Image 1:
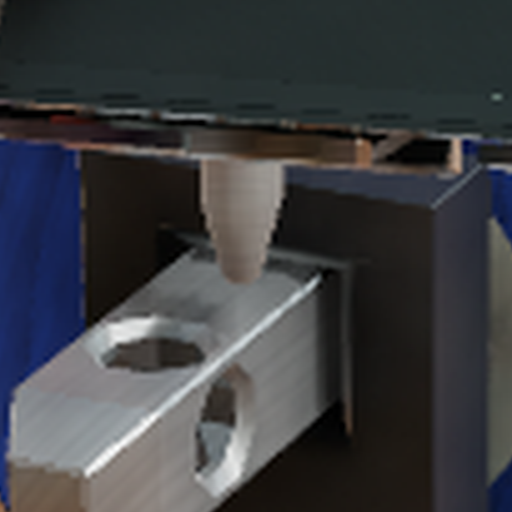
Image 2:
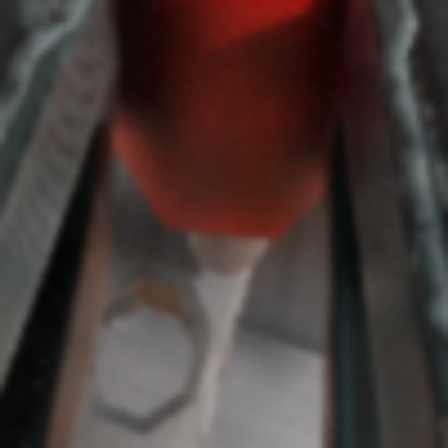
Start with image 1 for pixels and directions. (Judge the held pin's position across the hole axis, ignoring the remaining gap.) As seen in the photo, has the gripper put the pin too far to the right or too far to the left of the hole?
It has put it too far to the right.
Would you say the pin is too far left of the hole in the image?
No
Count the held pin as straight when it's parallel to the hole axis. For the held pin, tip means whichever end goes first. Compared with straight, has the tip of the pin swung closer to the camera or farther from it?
closer
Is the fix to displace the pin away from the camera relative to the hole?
No
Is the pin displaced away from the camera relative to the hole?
Yes
